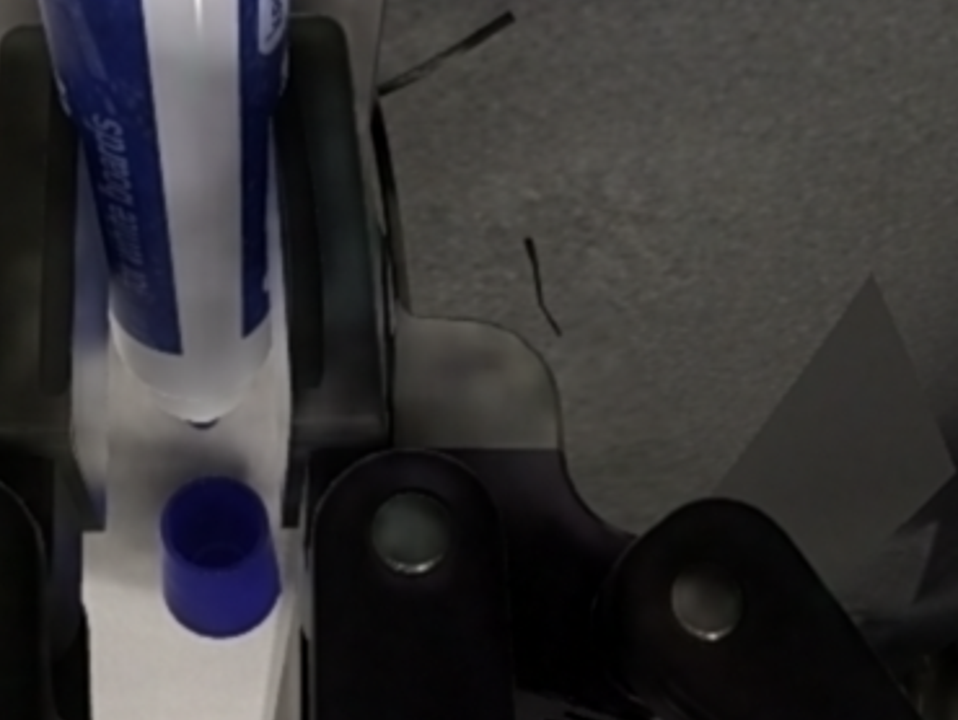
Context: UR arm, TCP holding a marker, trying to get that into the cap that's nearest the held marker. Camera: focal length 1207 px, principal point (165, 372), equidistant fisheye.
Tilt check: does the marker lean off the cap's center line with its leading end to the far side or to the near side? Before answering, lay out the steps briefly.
If it were straight, the marker would be seen about 29° from end-on
It's seen about 23° from end-on
Its back end leans 29 - 23 = 6° to the near side, so its leading end points to the far side
Answer: Far side
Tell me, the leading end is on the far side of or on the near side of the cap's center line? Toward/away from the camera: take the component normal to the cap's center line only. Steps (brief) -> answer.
Leading end at (204, 419), cap at (214, 523)
Gap along the axis ≈ 24.3 mm
Pushed straight in, it lands at (213, 503)
Its miss has a component of 20.3 px to the far side
Scale that way ≈ 6.42 px/mm
Offset = 20.3 / 6.42 = 3.2 mm
Answer: Far side
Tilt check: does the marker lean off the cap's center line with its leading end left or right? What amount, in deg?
1° left
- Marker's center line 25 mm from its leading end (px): (196, 326)
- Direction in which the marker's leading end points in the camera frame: [0.06, 0.43, 0.90]
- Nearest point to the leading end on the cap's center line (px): (205, 442)
